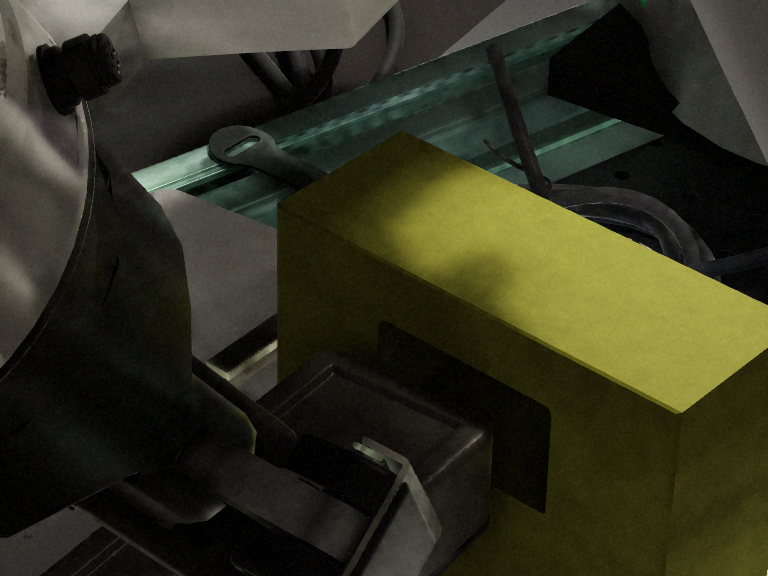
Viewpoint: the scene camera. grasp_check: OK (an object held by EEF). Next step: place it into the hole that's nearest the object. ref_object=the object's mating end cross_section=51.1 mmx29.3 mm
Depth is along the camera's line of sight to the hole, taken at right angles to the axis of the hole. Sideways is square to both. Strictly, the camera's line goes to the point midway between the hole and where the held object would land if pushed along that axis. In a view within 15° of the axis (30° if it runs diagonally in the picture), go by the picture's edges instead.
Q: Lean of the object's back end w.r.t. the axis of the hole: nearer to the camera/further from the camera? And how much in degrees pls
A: 2 degrees nearer
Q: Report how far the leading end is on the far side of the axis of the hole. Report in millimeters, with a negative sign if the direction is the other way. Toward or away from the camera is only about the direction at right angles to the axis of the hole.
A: 12.0
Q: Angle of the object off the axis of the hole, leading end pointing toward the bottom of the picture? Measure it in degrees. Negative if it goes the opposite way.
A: -5
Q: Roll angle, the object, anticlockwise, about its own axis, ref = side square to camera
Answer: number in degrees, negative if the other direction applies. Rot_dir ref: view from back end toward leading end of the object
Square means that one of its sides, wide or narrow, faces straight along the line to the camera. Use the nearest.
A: 35
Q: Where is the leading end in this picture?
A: (413, 426)
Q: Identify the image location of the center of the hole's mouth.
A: (459, 414)
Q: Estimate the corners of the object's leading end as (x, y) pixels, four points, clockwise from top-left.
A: (335, 342), (494, 414), (491, 512), (336, 438)
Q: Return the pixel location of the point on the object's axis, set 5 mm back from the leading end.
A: (400, 438)
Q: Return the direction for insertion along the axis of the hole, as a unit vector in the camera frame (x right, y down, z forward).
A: [0.66, -0.42, 0.62]
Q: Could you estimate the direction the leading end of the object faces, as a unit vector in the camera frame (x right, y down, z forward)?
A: [0.59, -0.48, 0.65]
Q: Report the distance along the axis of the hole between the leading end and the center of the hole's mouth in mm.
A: 3.8 mm
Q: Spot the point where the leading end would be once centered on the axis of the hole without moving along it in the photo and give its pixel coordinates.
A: (448, 422)
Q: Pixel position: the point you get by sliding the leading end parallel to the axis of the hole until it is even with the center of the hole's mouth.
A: (423, 419)
